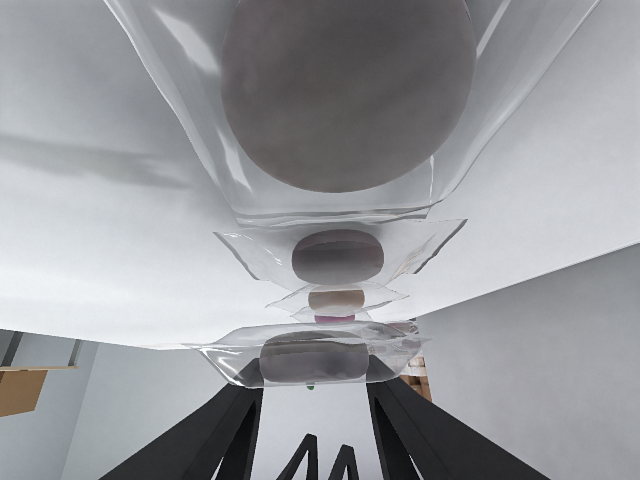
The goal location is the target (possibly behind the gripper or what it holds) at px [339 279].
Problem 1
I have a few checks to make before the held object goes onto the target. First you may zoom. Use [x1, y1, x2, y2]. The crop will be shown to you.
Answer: [210, 130, 560, 480]
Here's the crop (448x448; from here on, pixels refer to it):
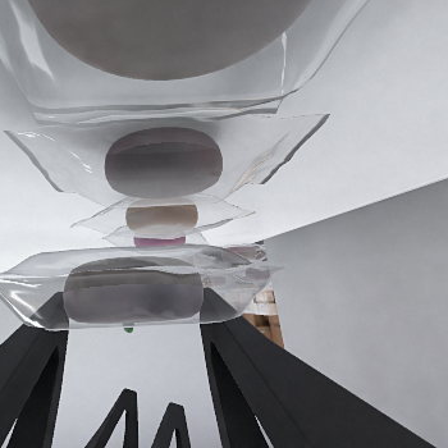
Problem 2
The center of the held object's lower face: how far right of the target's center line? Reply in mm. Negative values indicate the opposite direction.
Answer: -12.0
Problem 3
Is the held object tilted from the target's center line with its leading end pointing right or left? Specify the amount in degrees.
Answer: 0 degrees
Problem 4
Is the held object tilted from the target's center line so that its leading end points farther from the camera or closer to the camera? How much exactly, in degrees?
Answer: Farther, 4 degrees
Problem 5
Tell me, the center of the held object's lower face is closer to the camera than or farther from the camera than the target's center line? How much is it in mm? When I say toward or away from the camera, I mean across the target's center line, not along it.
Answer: Closer, 0.5 mm
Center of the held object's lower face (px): [132, 260]
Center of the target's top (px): [165, 191]
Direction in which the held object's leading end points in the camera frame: [-0.04, -0.87, 0.48]
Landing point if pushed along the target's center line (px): [130, 192]
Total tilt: 4 degrees
